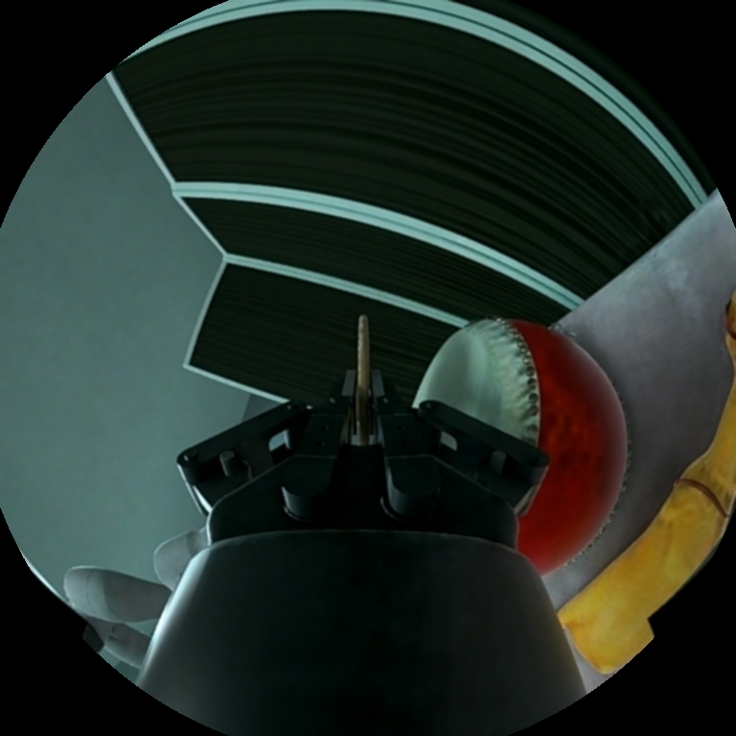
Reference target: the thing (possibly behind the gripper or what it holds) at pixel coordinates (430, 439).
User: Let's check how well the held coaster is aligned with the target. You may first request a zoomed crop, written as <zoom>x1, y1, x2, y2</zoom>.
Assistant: <zoom>210, 260, 660, 710</zoom>
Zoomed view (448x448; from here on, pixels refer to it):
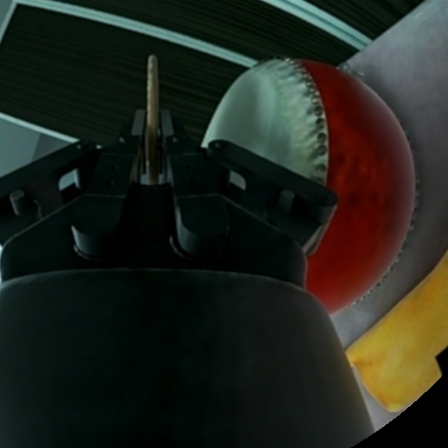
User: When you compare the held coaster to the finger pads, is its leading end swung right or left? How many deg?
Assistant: Can't tell exactly from this view: probably between 69° right and 102° right. A closer look or another angle would help.
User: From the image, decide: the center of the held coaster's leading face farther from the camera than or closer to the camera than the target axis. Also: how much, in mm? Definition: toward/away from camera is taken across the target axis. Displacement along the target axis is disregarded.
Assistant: Unclear from this view: probably between 8.0 mm closer and 3.0 mm farther. A closer look or another angle would help.
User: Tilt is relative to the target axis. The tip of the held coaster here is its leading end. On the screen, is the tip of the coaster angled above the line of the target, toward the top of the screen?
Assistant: Yes
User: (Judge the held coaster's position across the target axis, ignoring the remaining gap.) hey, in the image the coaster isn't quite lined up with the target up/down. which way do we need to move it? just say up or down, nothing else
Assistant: down
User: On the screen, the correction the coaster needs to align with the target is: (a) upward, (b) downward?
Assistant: (b) downward
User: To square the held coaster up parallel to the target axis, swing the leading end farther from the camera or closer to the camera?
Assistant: farther
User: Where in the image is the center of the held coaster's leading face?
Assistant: (156, 159)
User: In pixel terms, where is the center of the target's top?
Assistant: (219, 179)
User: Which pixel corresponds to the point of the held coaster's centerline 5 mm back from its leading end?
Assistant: (150, 159)
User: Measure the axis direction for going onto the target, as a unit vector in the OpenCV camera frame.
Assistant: [0.96, 0.28, 0.05]
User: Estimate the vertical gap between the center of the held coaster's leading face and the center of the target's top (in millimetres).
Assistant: 54.2
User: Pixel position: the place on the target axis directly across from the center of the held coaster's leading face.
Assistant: (155, 162)
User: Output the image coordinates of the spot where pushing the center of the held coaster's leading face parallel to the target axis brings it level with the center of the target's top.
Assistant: (221, 176)
